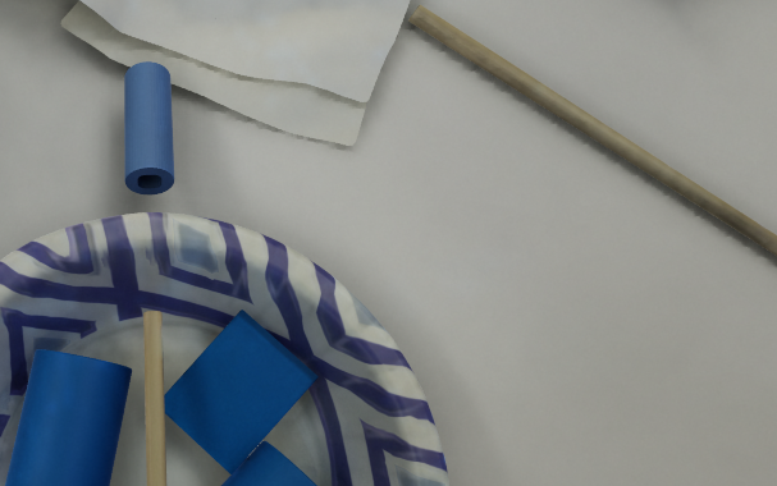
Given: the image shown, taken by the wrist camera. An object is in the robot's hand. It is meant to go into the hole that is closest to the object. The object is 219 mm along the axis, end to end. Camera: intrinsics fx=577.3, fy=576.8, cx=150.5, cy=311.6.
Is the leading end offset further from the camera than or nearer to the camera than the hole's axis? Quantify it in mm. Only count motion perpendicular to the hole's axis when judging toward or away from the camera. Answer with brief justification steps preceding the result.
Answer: Leading end at (152, 313), hole at (149, 181)
Gap along the axis ≈ 40.9 mm
Pushed straight in, it lands at (150, 187)
Its miss has a component of 6.0 px further from the camera
Scale that way ≈ 1.83 px/mm
Offset = 6.0 / 1.83 = 3.3 mm
Answer: further, 3.3 mm

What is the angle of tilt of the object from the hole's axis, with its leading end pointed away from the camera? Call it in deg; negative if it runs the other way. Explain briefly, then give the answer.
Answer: Leading end at (152, 313)
30 mm back along its center line: (155, 421)
If it were straight, that would be at (154, 420)
The difference has a component of 0.5 px further from the camera
At about 0.65 px/mm, that's 0.5 / 0.65 = 0.8 mm
Its back end leans asin(0.8 / 30) = 2° that way, so its leading end points nearer to the camera
Answer: -2

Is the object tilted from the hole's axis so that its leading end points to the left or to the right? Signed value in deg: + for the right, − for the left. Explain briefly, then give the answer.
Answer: Leading end at (152, 313)
30 mm back along its center line: (155, 421)
If it were straight, that would be at (154, 420)
The difference has a component of 0.2 px to the right
At about 3.8 px/mm, that's 0.2 / 3.8 = 0.1 mm
Its back end leans asin(0.1 / 30) = 0° that way
Answer: 0

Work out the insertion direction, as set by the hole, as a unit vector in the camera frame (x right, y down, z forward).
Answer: [-0.02, -0.94, 0.35]

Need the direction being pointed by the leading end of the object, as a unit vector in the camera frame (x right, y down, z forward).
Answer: [-0.02, -0.95, 0.32]

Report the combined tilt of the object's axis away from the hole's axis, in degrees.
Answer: 1°
